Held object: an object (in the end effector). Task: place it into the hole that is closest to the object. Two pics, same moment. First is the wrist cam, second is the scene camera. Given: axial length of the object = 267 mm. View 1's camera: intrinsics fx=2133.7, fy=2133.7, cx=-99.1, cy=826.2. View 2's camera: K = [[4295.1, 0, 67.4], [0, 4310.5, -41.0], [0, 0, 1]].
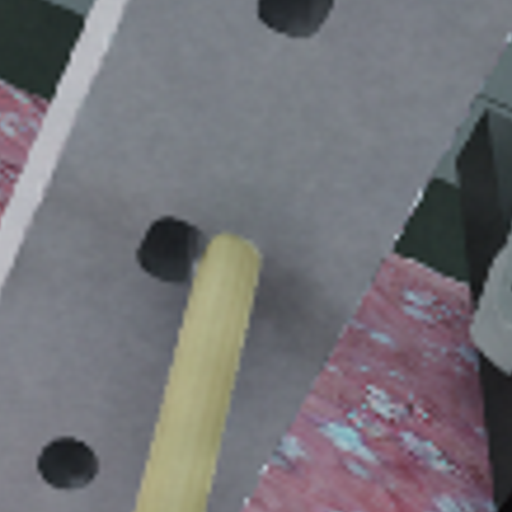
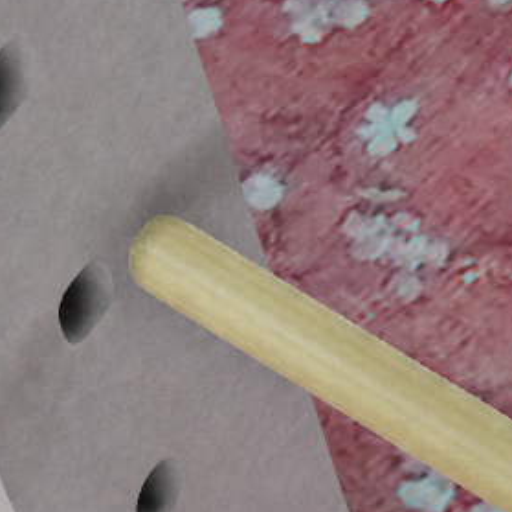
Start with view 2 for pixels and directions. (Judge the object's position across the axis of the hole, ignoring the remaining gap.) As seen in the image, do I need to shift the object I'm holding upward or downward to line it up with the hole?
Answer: downward
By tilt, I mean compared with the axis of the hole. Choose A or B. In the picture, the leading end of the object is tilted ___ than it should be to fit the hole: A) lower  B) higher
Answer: B
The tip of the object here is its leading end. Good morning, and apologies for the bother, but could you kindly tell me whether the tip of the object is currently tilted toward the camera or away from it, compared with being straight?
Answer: Toward
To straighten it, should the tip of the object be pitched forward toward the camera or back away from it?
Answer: The tip should be pitched back away from the camera.
